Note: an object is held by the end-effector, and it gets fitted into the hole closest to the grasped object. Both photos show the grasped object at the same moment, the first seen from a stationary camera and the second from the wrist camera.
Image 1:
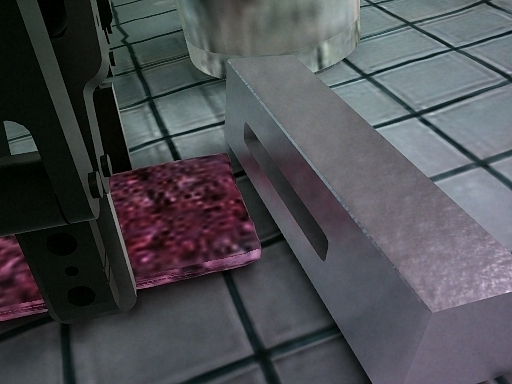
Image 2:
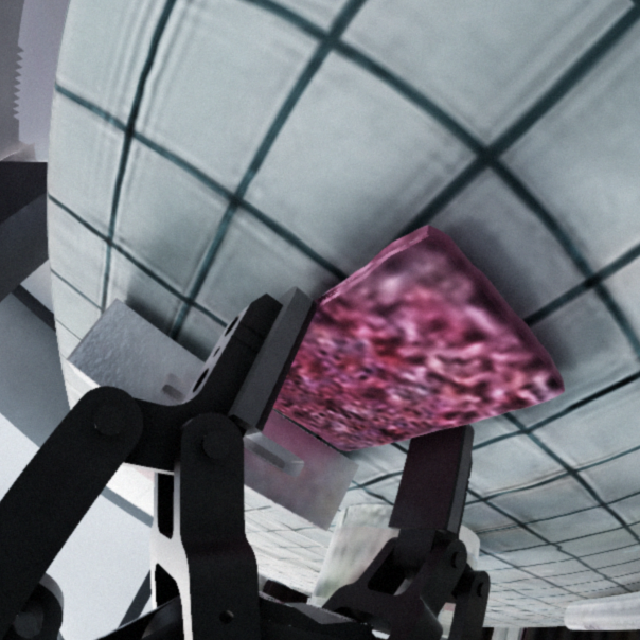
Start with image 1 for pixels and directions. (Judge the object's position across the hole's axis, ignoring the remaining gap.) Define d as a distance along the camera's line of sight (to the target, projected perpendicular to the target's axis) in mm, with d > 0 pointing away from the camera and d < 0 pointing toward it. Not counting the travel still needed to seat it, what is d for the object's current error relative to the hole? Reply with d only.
21.2
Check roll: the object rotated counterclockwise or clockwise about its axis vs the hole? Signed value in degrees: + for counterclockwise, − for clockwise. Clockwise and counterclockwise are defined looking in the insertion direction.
4.2
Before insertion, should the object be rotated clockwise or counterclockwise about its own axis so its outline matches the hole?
clockwise
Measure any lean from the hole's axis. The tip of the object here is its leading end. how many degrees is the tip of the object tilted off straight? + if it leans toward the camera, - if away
+11.6°
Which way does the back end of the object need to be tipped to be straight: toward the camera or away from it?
The back end needs to be tipped toward the camera.
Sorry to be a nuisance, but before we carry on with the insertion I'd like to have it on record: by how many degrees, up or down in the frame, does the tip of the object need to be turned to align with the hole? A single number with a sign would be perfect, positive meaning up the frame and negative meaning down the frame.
-3.0°
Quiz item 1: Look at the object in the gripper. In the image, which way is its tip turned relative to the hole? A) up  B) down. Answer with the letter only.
A
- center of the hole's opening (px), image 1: (278, 181)
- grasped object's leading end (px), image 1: (244, 197)
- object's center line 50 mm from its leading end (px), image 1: (92, 229)
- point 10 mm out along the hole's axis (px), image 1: (246, 186)
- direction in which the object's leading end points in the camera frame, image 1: [0.97, -0.20, 0.12]
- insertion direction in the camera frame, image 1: [0.94, -0.15, 0.31]
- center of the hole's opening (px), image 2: (233, 427)
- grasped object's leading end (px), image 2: (289, 413)
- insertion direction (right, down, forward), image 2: [-0.39, 0.31, 0.87]
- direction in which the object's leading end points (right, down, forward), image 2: [-0.55, 0.35, 0.76]
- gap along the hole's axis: 4.9 mm
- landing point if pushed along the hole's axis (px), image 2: (284, 415)
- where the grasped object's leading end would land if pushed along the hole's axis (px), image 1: (257, 195)
